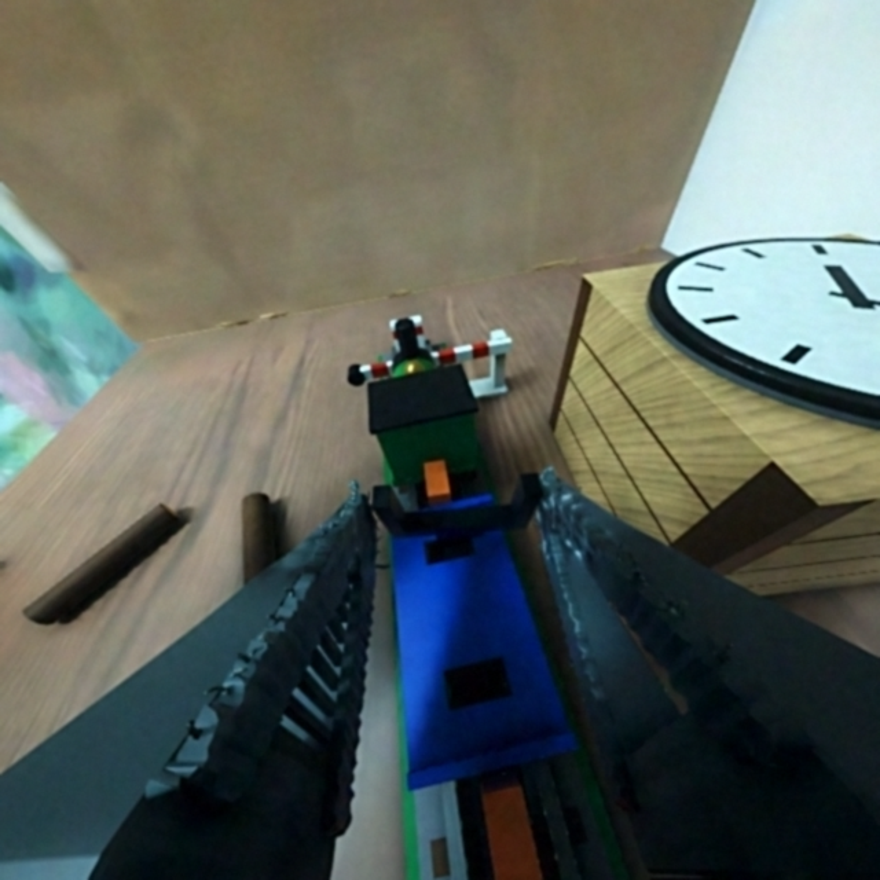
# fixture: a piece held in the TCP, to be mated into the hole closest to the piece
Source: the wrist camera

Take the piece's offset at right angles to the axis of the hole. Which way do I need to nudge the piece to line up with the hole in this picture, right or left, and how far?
Left, 6.4 mm
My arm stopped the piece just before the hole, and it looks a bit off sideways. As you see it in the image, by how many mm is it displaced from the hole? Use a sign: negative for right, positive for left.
-6.4 mm
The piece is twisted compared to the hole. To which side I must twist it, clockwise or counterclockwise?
Counterclockwise
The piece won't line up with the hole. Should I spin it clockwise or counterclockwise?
Spin it 8° counterclockwise.
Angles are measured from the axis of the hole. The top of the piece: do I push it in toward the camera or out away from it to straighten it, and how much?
Out away from the camera, 7 degrees
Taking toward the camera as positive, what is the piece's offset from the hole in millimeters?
1.1 mm
